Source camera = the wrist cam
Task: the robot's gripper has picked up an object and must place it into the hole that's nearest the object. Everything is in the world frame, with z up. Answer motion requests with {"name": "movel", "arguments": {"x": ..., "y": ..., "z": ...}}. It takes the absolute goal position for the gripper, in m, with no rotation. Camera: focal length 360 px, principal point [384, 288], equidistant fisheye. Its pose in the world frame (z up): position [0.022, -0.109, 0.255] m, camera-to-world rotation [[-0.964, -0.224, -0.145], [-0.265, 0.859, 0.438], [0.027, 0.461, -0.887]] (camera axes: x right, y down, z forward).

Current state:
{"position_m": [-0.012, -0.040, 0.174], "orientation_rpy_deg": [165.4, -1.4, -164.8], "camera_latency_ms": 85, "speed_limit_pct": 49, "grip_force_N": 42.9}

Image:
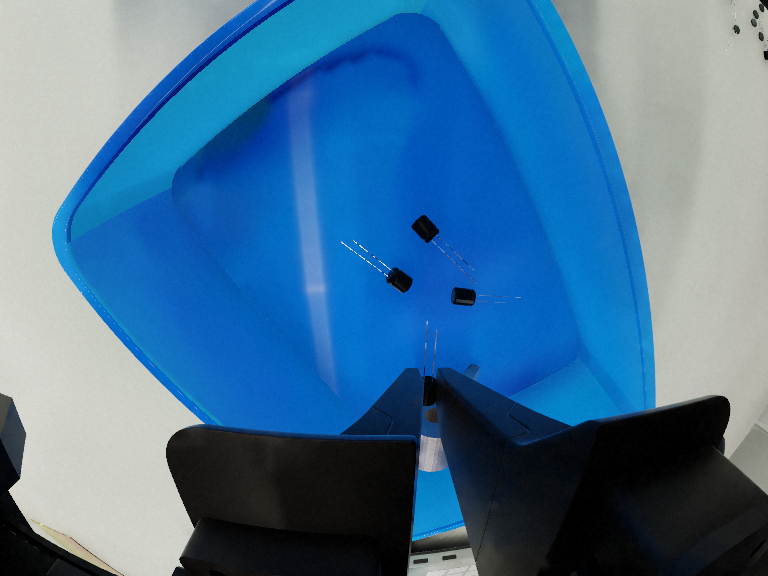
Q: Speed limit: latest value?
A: 49%
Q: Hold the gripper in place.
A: {"name": "movel", "arguments": {"x": -0.012, "y": -0.040, "z": 0.174}}
